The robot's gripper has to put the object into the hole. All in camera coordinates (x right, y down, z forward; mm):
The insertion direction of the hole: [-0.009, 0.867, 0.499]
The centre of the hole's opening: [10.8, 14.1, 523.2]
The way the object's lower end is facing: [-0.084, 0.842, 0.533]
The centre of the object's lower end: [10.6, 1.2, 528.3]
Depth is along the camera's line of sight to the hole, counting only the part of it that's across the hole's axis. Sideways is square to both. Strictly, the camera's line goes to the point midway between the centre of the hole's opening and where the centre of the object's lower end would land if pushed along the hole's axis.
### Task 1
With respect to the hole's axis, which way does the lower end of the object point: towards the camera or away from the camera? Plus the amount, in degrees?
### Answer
away, 2 degrees
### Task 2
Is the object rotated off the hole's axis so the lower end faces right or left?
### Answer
left
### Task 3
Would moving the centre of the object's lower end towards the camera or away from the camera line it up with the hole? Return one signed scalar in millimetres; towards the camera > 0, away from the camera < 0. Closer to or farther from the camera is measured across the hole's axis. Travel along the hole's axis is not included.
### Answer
11
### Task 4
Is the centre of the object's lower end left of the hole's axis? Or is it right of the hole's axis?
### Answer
left
